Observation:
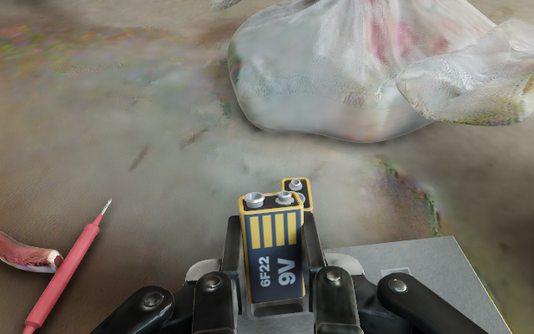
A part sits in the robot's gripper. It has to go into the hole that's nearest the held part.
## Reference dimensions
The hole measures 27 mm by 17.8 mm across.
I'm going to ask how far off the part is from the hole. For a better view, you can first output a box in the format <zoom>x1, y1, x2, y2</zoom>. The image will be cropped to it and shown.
<zoom>180, 150, 350, 320</zoom>
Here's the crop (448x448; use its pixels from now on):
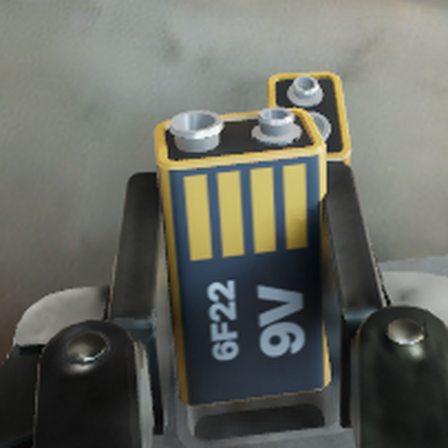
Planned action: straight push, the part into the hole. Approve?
No. Tilt the part's upper end 23° nearer to the camera, pivoting on its lower end. Turn it 2° clockwise, as seen from its upper end. Move the part 1.8 mm to the right. Then guide it straight in.
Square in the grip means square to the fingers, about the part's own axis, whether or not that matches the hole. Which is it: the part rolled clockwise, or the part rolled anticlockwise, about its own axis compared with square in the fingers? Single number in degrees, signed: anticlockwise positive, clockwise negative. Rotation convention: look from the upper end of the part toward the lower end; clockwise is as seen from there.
7
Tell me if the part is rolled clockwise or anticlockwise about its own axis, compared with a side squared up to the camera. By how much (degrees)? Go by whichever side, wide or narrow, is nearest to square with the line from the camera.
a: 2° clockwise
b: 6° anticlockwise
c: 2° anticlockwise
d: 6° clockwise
b
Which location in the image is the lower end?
(250, 367)
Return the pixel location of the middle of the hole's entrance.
(260, 384)
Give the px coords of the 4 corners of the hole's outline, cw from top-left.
(183, 347), (326, 331), (344, 424), (189, 443)
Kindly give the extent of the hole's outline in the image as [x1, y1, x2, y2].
[183, 331, 344, 443]
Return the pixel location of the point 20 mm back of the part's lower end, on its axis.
(244, 269)
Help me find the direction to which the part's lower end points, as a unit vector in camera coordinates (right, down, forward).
[0.05, 0.94, 0.34]
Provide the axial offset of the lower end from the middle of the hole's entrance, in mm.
7.0
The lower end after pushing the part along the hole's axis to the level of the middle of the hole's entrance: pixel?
(251, 385)
